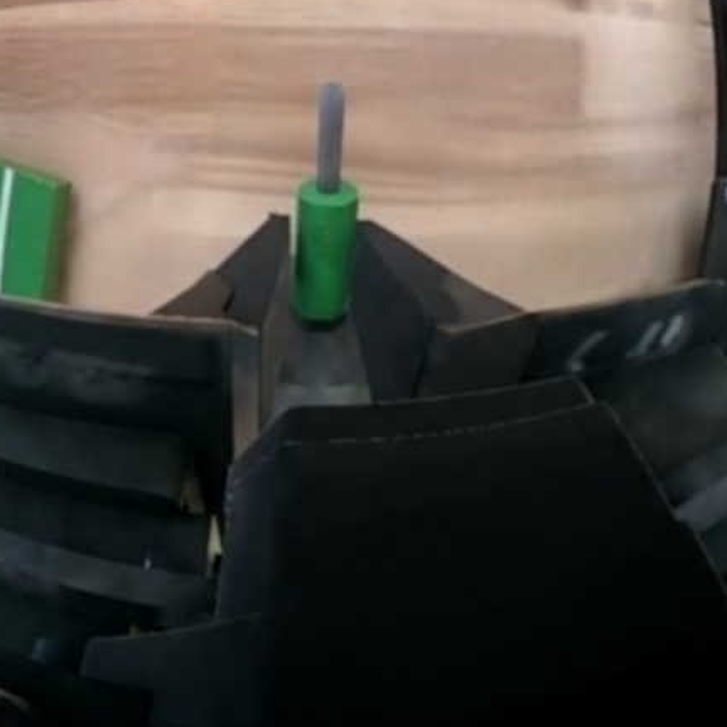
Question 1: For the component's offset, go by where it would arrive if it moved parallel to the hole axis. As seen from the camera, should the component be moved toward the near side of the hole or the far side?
far
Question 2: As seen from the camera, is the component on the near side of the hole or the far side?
near
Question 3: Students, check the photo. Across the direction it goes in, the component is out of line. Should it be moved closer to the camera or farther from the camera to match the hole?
Farther
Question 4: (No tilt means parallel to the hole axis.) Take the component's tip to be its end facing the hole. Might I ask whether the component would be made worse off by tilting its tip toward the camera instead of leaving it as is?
Yes
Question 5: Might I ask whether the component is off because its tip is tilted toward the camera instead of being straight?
Yes
